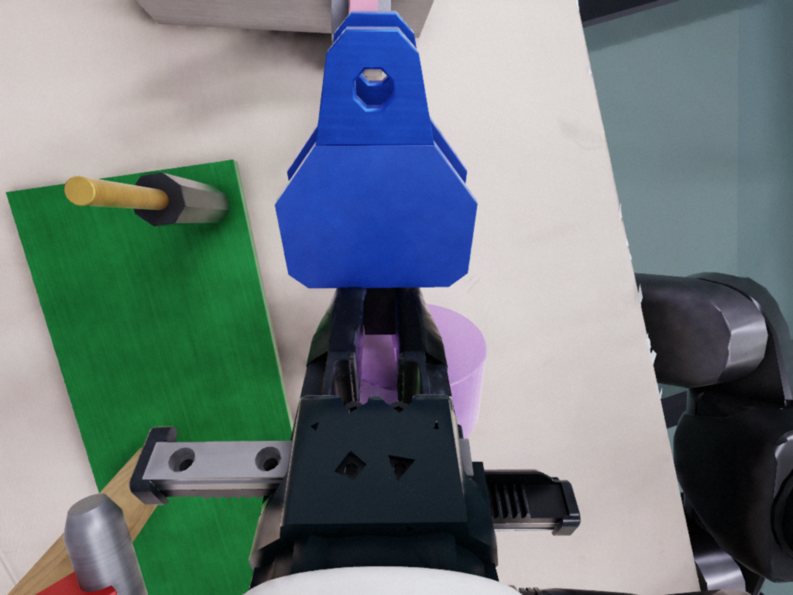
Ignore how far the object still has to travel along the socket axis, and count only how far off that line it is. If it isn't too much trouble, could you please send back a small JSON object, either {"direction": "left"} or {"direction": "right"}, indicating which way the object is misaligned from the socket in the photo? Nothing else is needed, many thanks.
{"direction": "left"}
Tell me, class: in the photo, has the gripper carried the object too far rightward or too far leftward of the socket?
It has carried it too far leftward.
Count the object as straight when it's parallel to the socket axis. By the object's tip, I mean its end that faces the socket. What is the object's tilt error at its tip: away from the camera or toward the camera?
The tip is off by 11° away from the camera.
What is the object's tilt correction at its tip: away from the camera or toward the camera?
The tip needs 11° toward the camera.
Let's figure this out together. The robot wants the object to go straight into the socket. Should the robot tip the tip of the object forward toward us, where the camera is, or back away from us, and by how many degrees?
Forward toward us, 11 degrees.
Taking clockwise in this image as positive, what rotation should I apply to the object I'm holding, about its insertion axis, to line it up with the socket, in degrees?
-5°
